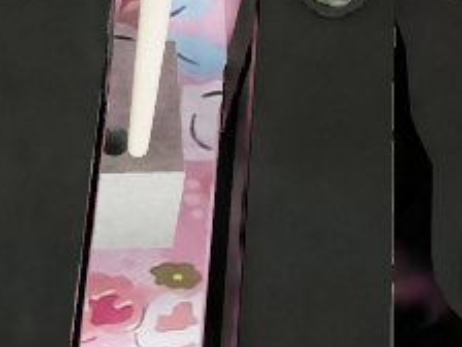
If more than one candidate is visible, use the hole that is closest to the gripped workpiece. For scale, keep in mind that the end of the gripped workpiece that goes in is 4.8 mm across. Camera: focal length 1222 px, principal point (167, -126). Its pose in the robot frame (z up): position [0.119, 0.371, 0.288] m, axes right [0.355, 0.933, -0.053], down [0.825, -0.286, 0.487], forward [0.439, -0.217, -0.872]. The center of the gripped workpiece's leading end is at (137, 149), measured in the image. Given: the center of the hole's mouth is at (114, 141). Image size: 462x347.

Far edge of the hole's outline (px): (115, 126)
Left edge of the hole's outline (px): (97, 139)
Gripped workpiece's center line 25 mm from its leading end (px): (143, 100)
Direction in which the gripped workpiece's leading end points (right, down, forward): [-0.07, 0.58, 0.81]
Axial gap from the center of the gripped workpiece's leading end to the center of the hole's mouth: 0.0016 m
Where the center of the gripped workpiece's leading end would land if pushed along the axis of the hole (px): (137, 152)

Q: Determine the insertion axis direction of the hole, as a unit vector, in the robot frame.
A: [0.84, -0.41, -0.36]

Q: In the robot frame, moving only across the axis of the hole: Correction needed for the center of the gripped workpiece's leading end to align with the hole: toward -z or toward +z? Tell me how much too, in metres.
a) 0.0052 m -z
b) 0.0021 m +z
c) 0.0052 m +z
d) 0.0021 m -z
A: d

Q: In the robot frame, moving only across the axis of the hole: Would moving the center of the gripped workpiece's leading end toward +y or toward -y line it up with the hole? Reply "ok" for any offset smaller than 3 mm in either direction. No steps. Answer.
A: -y

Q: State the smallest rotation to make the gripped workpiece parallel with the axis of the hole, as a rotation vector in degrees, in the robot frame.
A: [-1, -3, 0]

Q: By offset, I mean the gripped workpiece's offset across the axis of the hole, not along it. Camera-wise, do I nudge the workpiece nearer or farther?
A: farther

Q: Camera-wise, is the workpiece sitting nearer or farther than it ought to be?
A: nearer

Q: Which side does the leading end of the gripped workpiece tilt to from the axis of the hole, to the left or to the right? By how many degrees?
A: 0°

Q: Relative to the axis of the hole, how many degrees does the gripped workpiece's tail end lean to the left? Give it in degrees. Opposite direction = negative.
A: 0

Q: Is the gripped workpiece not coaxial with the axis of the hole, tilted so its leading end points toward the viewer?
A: No

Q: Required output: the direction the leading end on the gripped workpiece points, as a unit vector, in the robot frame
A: [0.81, -0.41, -0.42]
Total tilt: 4°
